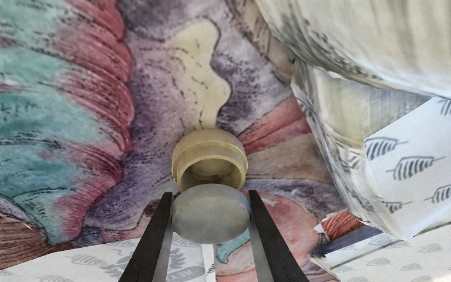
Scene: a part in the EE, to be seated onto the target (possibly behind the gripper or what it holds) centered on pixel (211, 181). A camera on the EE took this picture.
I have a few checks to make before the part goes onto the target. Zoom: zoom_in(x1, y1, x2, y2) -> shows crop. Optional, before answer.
zoom_in(130, 120, 280, 270)
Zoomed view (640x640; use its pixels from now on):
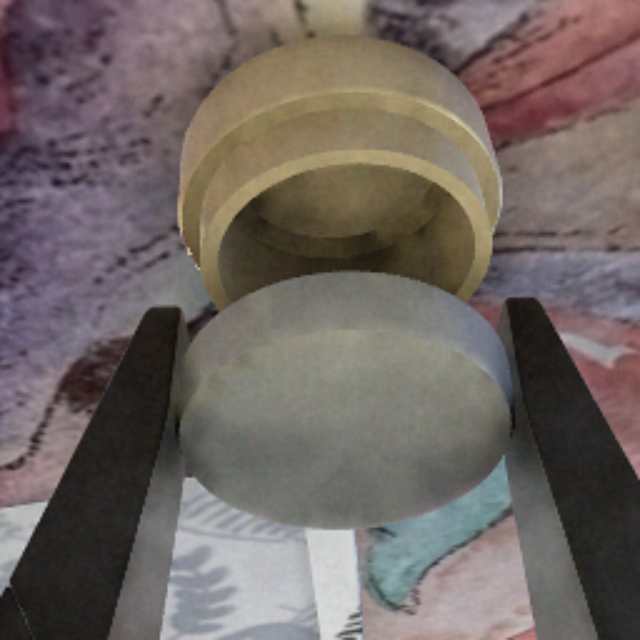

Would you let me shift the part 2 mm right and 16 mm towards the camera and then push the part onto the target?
Not yet. Swing the part's back end 3° right, pivoting on its leading end. Then make that move, and slide it straight on.
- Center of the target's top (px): [348, 260]
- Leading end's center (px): [345, 381]
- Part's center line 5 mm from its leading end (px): [346, 416]
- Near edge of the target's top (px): [337, 149]
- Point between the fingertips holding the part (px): [332, 319]
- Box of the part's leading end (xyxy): [181, 268, 507, 475]
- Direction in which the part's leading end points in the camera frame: [-0.06, -0.61, 0.79]
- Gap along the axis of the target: 4 mm
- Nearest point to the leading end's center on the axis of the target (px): [351, 289]
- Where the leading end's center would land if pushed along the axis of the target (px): [343, 352]
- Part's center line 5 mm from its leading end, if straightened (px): [349, 416]
